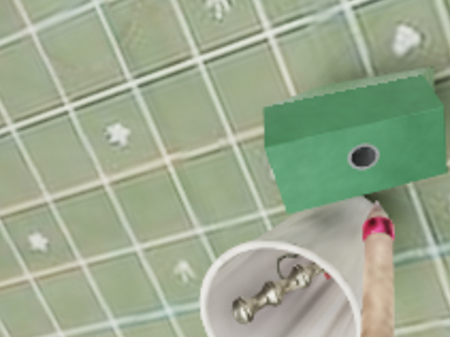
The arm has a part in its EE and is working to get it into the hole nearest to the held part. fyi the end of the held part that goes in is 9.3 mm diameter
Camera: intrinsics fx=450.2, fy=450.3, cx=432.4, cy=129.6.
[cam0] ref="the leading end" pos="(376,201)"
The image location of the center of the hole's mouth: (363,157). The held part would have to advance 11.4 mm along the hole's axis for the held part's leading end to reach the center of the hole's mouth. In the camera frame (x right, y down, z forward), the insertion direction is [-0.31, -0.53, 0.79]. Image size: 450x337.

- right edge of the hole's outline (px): (375,153)
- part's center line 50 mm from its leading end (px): (376,321)
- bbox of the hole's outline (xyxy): [350, 146, 376, 167]
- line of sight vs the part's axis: 51 degrees
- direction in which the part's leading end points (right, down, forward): [-0.09, -0.66, 0.74]
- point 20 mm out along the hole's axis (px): (373,187)
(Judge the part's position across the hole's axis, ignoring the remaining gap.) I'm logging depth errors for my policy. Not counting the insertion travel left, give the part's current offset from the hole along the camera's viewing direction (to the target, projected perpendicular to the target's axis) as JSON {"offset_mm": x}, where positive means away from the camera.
{"offset_mm": 15}
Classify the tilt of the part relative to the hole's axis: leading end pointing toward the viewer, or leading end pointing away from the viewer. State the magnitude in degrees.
toward, 6 degrees
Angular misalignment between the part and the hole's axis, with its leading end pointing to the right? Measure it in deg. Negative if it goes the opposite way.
14
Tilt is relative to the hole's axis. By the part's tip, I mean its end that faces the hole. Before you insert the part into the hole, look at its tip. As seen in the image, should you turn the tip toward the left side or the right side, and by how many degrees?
The left side, 14 degrees
